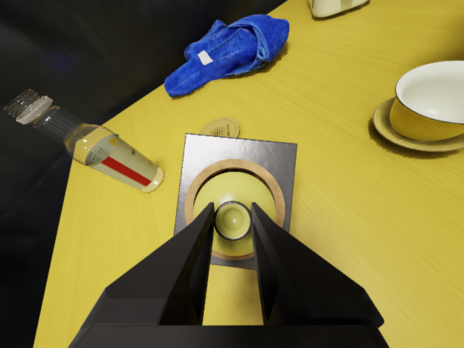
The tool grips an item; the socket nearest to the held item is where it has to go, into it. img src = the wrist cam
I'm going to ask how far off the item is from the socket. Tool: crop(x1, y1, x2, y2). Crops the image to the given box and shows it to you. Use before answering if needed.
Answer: crop(170, 140, 340, 310)
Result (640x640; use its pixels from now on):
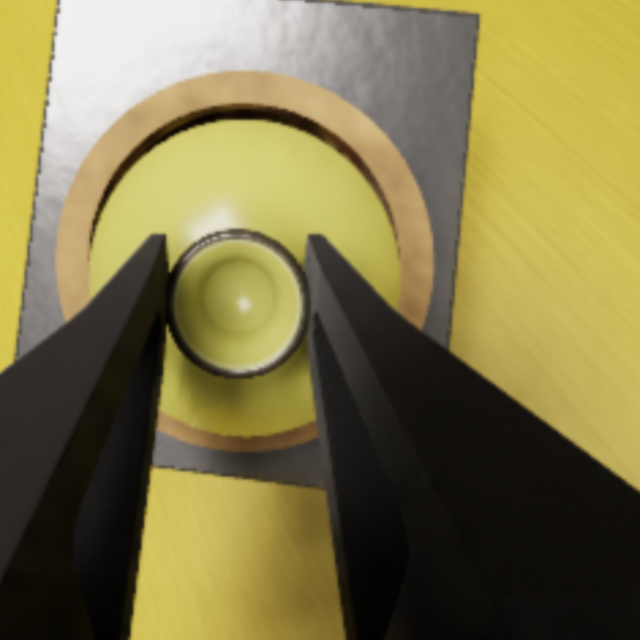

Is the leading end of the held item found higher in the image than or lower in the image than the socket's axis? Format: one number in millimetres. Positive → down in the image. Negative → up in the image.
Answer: 3.4

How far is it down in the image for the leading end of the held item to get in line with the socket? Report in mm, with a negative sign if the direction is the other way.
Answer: -3.4

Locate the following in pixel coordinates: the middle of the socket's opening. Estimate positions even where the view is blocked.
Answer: (242, 258)

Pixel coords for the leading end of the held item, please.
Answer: (242, 273)

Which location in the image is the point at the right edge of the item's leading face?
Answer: (399, 275)

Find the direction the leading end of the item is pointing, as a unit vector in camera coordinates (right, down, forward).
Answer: [0.05, 0.07, 1.00]

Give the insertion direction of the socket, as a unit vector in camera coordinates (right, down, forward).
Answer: [0.04, 0.04, 1.00]

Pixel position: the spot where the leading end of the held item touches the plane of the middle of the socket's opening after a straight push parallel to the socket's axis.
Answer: (242, 272)

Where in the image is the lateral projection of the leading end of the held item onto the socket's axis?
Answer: (242, 259)

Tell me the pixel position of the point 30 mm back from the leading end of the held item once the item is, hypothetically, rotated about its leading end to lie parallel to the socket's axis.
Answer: (239, 306)
